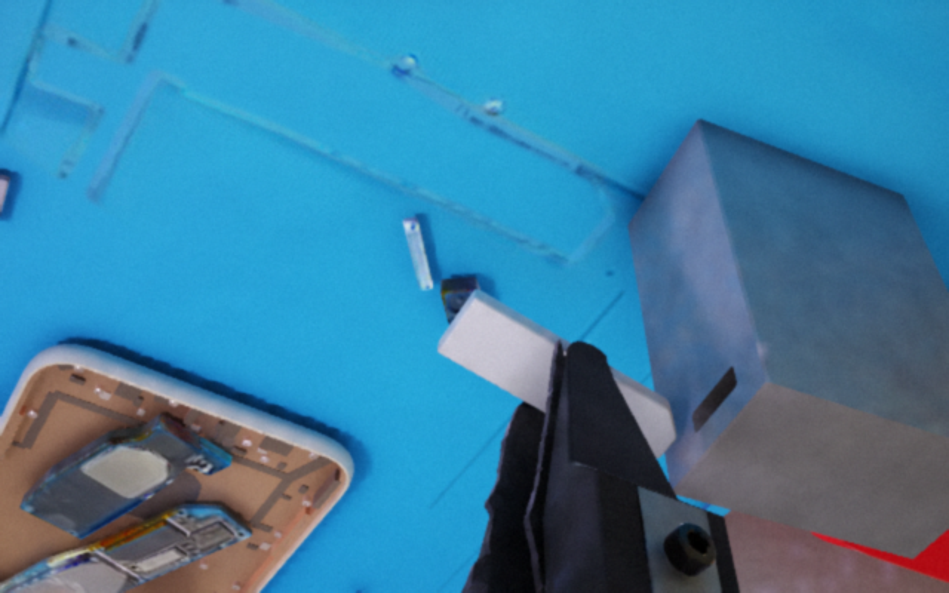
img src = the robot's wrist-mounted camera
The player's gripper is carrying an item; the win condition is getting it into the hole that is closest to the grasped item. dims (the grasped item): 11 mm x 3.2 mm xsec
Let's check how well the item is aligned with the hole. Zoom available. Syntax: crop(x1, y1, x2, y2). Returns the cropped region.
crop(350, 213, 730, 593)
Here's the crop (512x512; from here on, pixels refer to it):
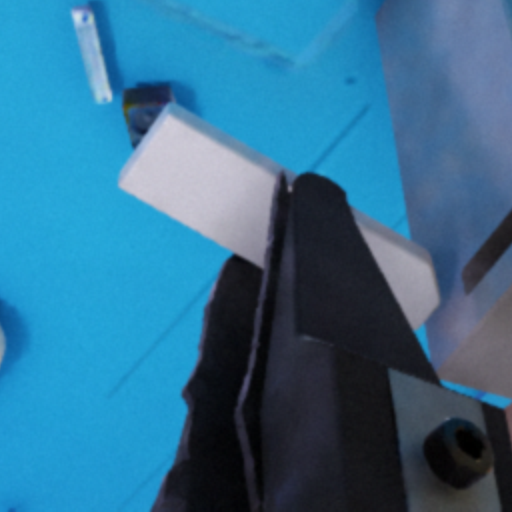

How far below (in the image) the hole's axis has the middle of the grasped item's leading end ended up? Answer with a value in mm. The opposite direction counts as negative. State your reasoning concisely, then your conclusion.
Leading end at (431, 307), hole at (490, 251)
Gap along the axis ≈ 1.5 mm
Pushed straight in, it lands at (442, 310)
Its miss has a component of 70.1 px down in the image
Scale that way ≈ 9.04 px/mm
Offset = 70.1 / 9.04 = 7.8 mm
Final answer: +7.8

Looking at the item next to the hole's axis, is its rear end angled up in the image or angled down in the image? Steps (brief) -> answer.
Leading end at (431, 307)
30 mm back along its center line: (205, 178)
If it were straight, that would be at (186, 237)
The difference has a component of 62.3 px up in the image
At about 9.25 px/mm, that's 62.3 / 9.25 = 6.7 mm
Its rear end leans asin(6.7 / 30) = 13° that way, so its leading end points down in the image
Final answer: up

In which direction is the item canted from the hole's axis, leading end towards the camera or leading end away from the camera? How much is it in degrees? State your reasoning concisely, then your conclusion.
If it were straight, the item would be seen about 63° from end-on
It's seen about 67° from end-on
Its rear end leans 67 - 63 = 4° away from the camera, so its leading end points towards the camera
Final answer: 4° towards

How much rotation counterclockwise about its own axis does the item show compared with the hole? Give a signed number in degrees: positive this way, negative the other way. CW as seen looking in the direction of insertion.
+13

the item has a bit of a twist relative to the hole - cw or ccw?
ccw

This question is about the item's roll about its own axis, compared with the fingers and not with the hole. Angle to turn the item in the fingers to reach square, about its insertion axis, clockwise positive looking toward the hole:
+12°

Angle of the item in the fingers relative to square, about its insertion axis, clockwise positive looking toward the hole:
-12°

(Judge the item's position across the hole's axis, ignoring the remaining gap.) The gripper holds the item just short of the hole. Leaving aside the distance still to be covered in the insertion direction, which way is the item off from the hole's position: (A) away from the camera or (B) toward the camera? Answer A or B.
A

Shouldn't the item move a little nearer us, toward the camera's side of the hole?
Yes
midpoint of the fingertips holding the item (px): (277, 200)
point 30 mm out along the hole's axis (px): (239, 176)
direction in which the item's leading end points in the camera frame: [0.85, 0.49, 0.18]
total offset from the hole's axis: 10.5 mm
